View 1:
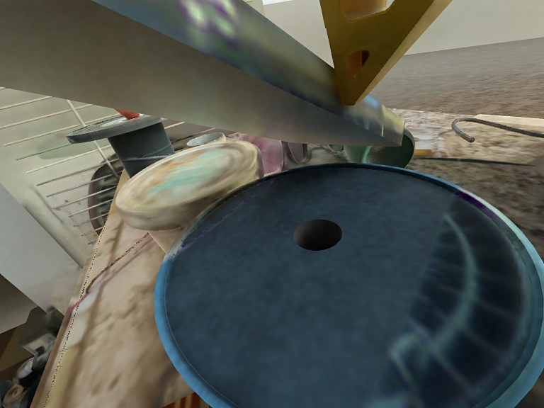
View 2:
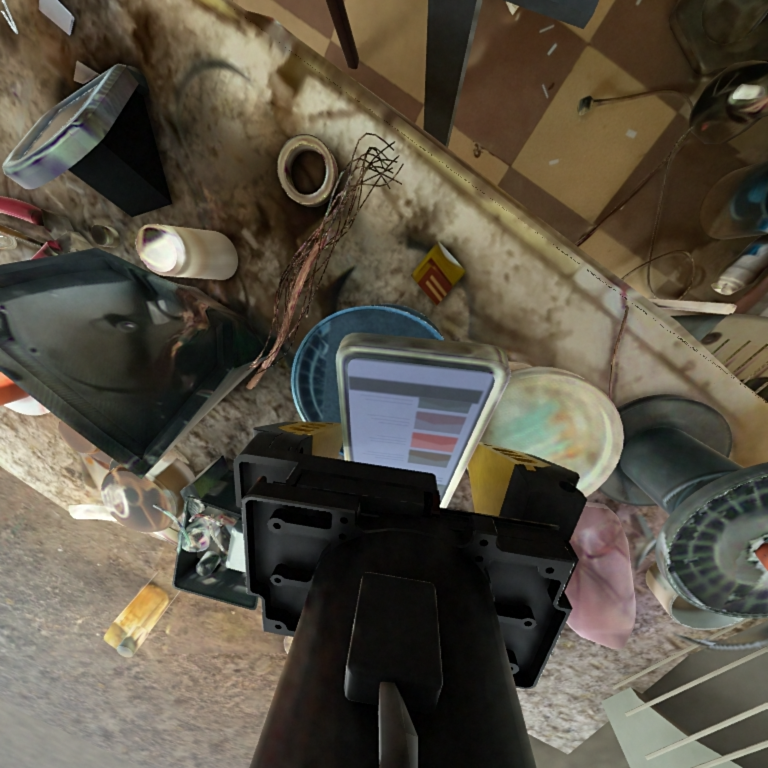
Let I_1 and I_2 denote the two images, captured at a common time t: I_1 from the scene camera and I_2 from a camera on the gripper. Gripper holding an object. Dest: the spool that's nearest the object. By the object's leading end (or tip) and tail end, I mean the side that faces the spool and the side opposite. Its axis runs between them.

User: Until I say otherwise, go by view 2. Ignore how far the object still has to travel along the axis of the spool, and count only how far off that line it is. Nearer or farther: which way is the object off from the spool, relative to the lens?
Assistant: Farther
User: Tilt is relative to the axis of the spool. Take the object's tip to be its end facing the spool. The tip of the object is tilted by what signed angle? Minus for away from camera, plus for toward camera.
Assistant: +26°
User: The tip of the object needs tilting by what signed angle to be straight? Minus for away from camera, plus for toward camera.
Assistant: -26°
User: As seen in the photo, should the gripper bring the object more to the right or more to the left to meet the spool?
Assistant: It should bring it more to the left.
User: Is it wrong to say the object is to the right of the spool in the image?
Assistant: No
